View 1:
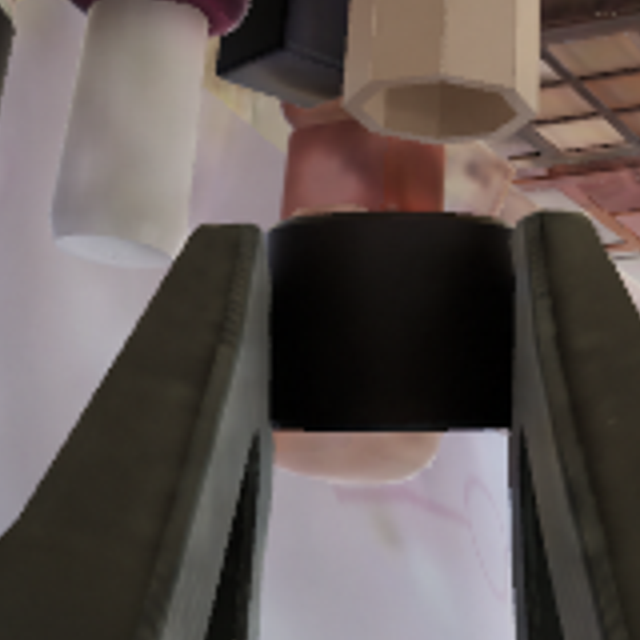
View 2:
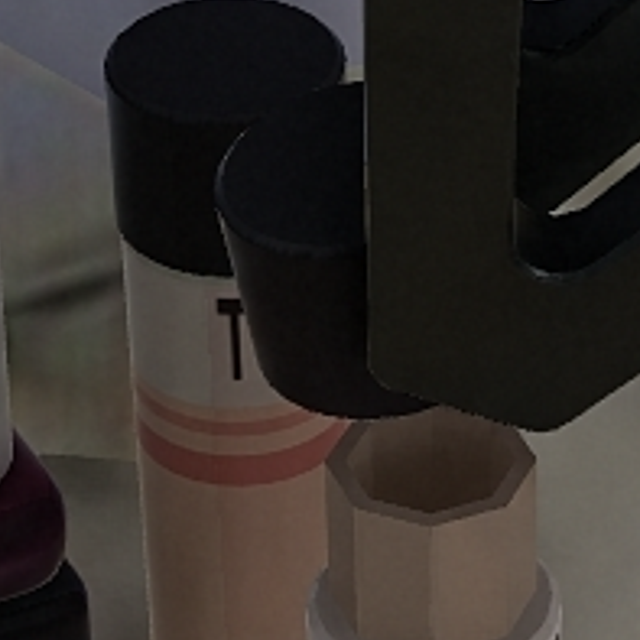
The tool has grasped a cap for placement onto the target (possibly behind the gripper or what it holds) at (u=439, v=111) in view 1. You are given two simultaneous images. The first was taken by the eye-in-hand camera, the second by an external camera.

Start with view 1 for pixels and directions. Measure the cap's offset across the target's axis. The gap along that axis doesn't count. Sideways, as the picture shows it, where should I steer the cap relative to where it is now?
Further right

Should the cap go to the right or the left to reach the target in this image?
The right

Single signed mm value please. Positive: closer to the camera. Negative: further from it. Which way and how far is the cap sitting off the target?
-2.7

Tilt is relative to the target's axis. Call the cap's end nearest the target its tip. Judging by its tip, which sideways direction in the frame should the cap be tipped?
Right

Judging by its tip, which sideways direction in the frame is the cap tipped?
Left

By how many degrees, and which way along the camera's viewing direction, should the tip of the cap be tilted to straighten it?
9° away from the camera

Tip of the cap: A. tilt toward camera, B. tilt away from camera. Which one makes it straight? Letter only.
B

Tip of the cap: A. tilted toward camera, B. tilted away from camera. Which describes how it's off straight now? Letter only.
A
